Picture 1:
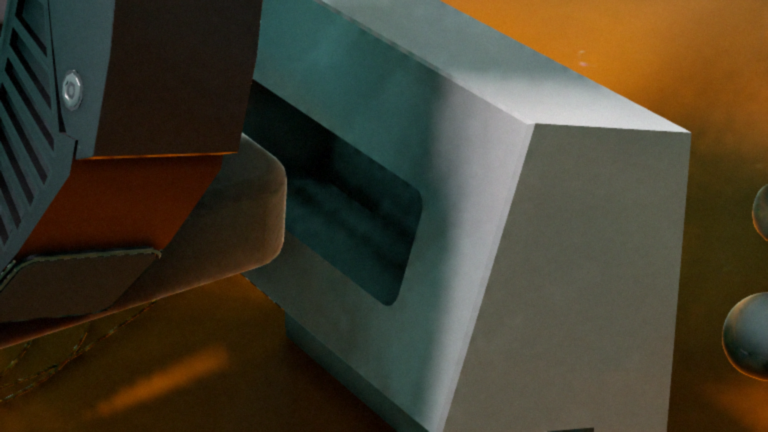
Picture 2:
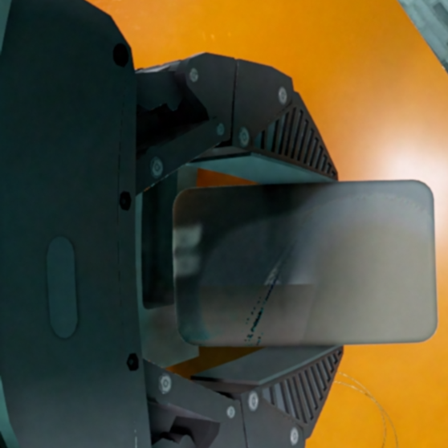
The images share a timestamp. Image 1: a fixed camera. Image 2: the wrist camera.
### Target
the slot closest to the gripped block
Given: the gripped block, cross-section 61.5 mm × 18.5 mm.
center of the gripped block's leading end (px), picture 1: [210, 145]
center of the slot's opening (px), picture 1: [310, 182]
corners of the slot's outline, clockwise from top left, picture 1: [236, 67], [426, 195], [393, 312], [211, 171]
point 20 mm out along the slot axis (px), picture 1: [220, 180]
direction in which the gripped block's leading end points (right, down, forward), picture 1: [0.80, -0.25, 0.55]
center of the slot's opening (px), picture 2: [159, 228]
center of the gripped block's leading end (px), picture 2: [180, 267]
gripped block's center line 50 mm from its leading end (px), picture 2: [295, 264]
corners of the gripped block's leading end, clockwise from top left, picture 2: [171, 196], [188, 201], [192, 332], [175, 338]
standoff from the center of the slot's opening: 13.4 mm
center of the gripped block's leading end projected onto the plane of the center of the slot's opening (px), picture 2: [157, 265]
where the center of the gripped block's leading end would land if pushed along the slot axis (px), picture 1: [269, 148]
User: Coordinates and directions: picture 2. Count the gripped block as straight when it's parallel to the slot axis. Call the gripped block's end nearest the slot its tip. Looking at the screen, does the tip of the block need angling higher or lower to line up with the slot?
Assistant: Higher
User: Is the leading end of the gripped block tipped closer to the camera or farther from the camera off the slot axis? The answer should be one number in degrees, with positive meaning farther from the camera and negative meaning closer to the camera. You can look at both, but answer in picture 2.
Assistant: -15.1
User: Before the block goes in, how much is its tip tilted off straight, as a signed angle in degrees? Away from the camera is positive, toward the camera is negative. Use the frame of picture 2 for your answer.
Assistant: -15.1°
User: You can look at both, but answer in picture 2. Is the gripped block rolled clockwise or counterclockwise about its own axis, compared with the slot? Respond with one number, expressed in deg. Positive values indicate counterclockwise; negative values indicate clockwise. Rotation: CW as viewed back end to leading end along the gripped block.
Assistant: -3.0
